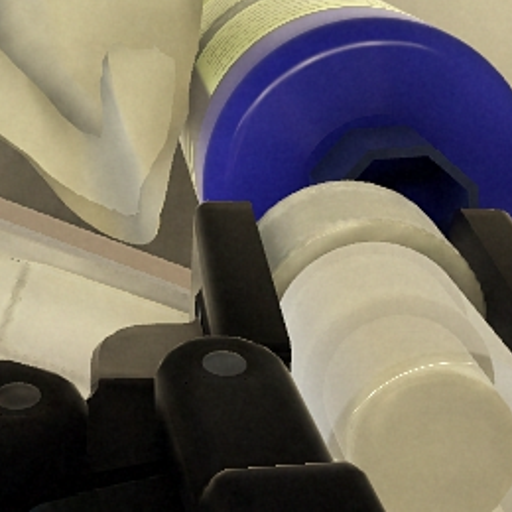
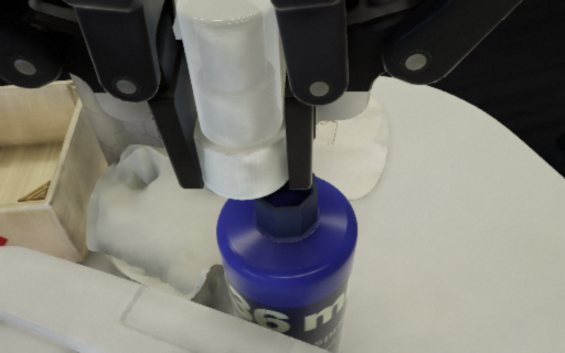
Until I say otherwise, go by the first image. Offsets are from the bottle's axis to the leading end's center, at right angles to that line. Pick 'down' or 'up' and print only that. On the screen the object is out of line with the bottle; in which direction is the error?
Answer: down

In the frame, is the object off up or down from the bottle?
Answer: down

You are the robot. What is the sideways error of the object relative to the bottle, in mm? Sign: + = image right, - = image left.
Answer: -10.9 mm
